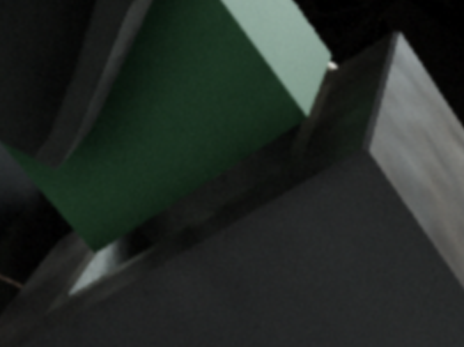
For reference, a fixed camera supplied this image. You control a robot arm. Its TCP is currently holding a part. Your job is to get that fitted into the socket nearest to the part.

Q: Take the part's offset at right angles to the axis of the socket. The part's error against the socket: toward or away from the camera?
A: Toward
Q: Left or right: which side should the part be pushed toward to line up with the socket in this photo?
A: left
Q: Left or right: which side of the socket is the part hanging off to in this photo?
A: right
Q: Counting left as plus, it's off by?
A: -6 mm
